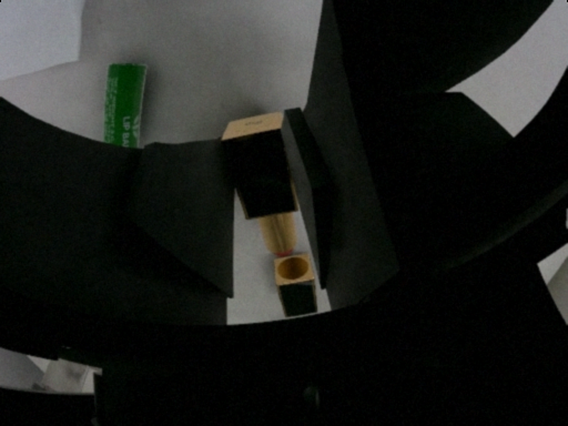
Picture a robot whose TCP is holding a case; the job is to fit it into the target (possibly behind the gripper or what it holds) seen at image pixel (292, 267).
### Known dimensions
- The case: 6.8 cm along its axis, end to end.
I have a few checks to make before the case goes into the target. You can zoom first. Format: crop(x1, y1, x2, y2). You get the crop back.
crop(170, 130, 400, 360)
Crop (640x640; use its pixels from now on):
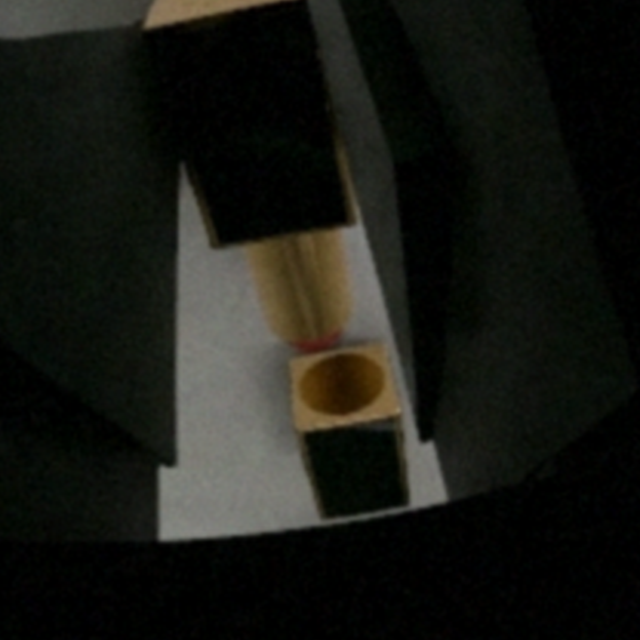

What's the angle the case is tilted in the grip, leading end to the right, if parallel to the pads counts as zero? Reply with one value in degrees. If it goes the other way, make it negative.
0

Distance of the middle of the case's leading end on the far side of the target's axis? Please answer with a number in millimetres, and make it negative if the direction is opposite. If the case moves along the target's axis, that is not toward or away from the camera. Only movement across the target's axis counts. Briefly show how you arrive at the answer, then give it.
Leading end at (313, 327), target at (341, 383)
Gap along the axis ≈ 22.8 mm
Pushed straight in, it lands at (330, 406)
Its miss has a component of 20.8 px nearer to the camera
Scale that way ≈ 3.26 px/mm
Offset = 20.8 / 3.26 = 6.4 mm
Answer: -6.4

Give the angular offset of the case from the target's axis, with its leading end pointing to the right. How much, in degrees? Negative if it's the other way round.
+1

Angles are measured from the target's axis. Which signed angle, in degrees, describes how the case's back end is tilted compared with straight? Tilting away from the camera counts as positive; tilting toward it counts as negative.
-6°

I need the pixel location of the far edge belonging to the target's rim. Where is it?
(335, 354)

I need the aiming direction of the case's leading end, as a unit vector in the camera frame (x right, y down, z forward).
[0.16, 0.77, 0.61]

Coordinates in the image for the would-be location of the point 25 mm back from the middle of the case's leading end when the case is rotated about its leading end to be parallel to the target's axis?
(290, 218)

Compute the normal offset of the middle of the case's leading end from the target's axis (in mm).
7.2 mm
